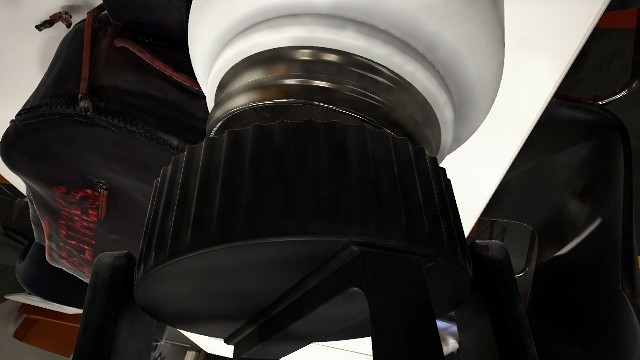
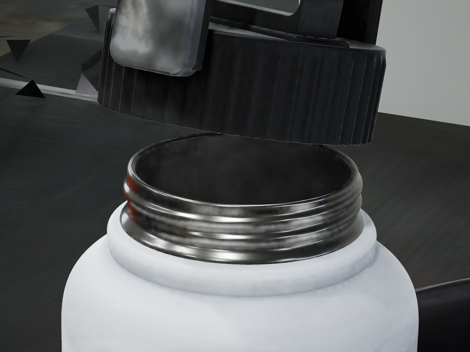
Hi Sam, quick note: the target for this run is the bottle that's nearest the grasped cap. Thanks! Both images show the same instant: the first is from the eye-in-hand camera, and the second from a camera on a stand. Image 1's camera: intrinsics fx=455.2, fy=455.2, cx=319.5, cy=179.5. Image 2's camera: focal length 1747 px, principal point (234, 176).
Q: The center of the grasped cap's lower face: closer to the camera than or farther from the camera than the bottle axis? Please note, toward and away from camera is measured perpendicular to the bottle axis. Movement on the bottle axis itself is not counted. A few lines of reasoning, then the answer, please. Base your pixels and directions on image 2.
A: Image 2: leading end at (234, 121), bottle at (243, 165)
Image 1: leading end at (304, 209), bottle at (314, 177)
Let g be the gap along the axis, d the offset away from image 2's camera, and s the offset to the right in image 2
s ≈ -2.3 mm
In image 2 it looks 10.8 mm out along the axis: 0.95 g + 0.33 d = 10.8
In image 1 it looks -0.4 mm across the axis (right is positive): 0.74 d + 0.67 s = -0.4
Solving: g = 10.8 mm, d = 1.5 mm
So: Farther
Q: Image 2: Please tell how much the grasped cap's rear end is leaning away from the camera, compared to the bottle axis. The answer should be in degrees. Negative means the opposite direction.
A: 12
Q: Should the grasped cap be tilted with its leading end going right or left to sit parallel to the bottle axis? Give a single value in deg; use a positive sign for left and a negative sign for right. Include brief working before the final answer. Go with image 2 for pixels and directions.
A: Leading end at (234, 121)
20 mm back along its center line: (246, 41)
If it were straight, that would be at (236, 42)
The difference has a component of 10.1 px right
At about 4.1 px/mm, that's 10.1 / 4.1 = 2.5 mm
Its rear end leans asin(2.5 / 20) = 7° that way, so its leading end points left
So: -7
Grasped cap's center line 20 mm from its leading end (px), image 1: (306, 292)
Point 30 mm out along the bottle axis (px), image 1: (286, 290)
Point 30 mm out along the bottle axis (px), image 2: (246, 48)
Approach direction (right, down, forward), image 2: [-0.02, 0.94, 0.33]
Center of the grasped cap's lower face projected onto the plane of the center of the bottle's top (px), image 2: (233, 163)
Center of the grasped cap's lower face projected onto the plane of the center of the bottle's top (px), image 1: (313, 171)
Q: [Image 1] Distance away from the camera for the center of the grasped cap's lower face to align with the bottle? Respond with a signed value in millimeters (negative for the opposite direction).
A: 2.7
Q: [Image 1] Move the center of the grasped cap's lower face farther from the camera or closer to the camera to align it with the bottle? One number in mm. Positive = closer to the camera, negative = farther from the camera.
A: -2.7
